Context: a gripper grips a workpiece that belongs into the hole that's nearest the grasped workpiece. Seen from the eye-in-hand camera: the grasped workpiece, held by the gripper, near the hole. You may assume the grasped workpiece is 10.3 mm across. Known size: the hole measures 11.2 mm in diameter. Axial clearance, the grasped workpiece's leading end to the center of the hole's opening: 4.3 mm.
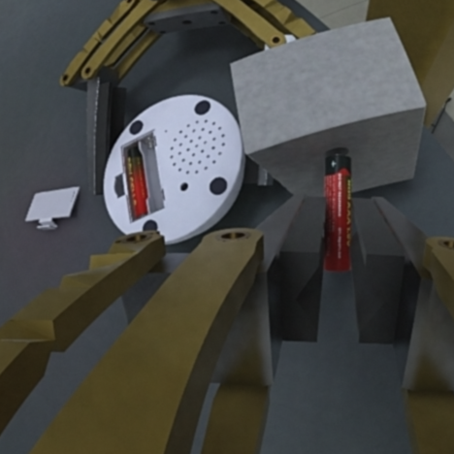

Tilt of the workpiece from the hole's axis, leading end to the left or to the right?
Right

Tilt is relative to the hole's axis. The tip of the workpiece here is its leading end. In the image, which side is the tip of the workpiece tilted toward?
Right

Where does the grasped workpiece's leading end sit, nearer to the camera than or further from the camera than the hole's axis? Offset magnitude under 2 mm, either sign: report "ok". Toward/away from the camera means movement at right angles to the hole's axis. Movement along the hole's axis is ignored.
Nearer

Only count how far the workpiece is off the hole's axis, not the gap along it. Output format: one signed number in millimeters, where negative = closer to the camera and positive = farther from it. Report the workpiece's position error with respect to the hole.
-8.1

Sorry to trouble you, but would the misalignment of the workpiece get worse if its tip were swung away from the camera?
No
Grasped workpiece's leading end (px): (338, 155)
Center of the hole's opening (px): (335, 153)
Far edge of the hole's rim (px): (337, 158)
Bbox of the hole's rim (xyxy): [322, 147, 349, 159]
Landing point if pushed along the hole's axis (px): (335, 145)
